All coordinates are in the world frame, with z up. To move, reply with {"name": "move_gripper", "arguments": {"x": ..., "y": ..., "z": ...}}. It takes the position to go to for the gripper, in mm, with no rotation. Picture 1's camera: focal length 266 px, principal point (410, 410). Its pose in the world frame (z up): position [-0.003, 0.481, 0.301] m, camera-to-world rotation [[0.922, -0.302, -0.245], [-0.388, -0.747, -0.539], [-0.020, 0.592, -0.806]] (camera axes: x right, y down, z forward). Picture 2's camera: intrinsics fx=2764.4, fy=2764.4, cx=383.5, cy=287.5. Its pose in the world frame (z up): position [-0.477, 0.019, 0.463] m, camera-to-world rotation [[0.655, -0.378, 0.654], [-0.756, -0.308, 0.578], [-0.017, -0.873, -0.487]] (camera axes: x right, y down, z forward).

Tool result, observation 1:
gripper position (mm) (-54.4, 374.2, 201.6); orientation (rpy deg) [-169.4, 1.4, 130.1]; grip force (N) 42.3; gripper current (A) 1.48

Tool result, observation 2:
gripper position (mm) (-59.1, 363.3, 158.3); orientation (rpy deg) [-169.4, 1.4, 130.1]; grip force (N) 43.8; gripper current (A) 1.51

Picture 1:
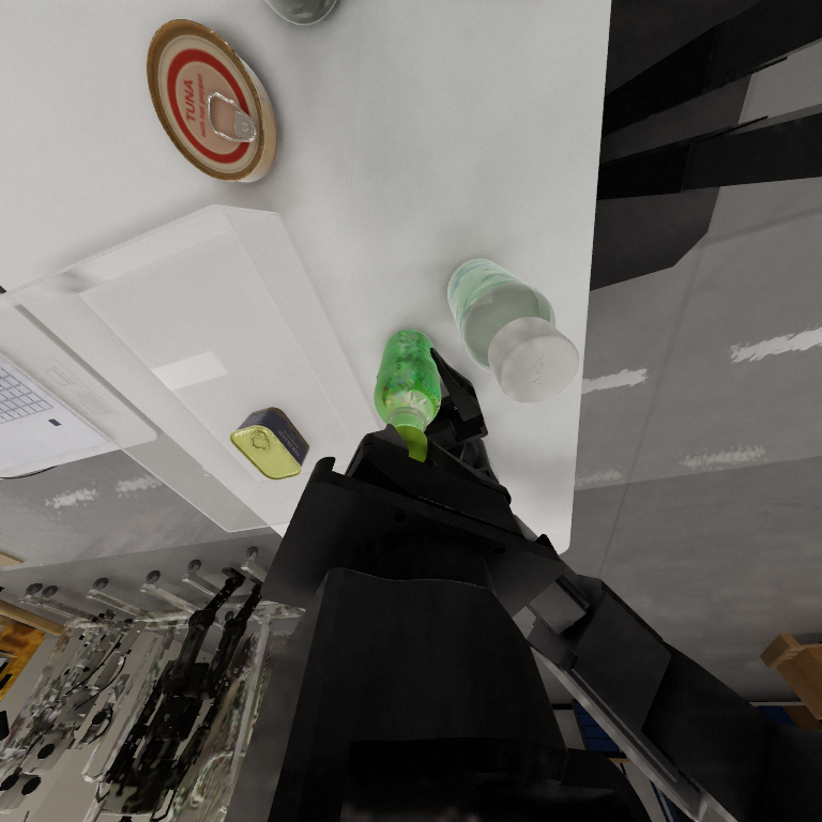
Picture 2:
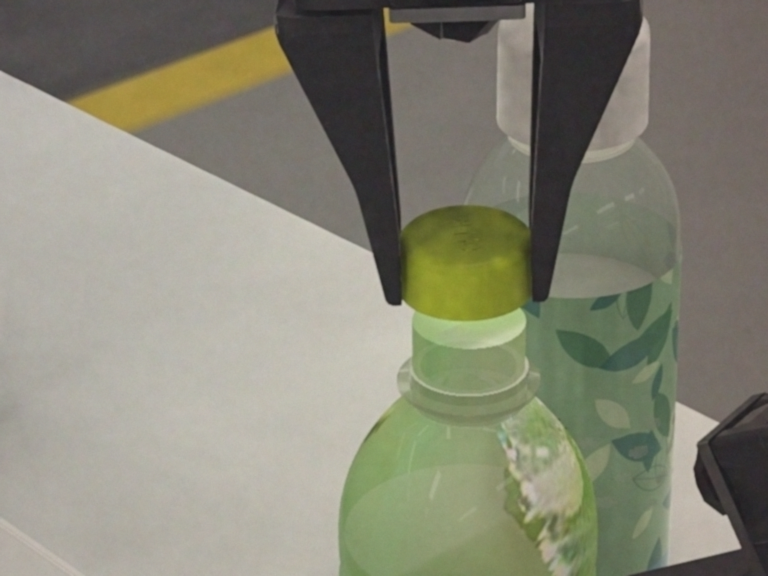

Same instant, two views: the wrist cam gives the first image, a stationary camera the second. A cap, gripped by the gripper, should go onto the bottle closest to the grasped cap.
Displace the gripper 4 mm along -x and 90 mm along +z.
{"name": "move_gripper", "arguments": {"x": -63.1, "y": 363.3, "z": 248.3}}
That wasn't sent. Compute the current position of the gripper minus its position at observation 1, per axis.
(-4.7, -10.9, -43.3)
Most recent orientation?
[-169.4, 1.4, 130.1]
